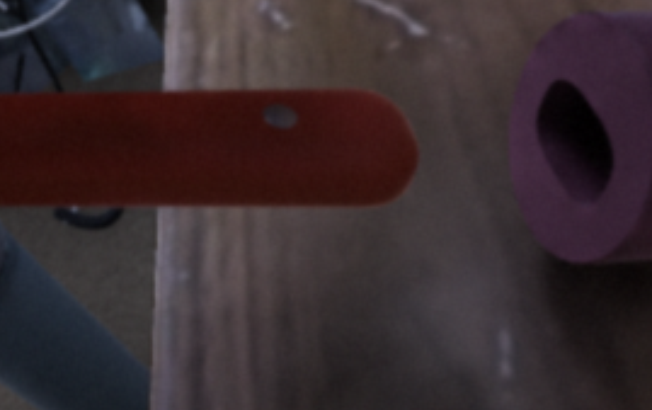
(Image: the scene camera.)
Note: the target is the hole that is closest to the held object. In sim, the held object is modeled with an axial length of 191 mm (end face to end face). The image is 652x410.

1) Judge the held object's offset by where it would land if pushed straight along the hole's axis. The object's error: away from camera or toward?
Away from the camera.
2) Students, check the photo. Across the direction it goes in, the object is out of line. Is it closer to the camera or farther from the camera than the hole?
Farther
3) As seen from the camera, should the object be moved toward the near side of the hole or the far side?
near
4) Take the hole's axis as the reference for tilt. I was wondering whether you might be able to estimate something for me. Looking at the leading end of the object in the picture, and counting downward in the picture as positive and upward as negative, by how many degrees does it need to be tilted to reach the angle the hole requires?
-2°
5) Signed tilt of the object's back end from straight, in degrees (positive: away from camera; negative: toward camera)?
-2°
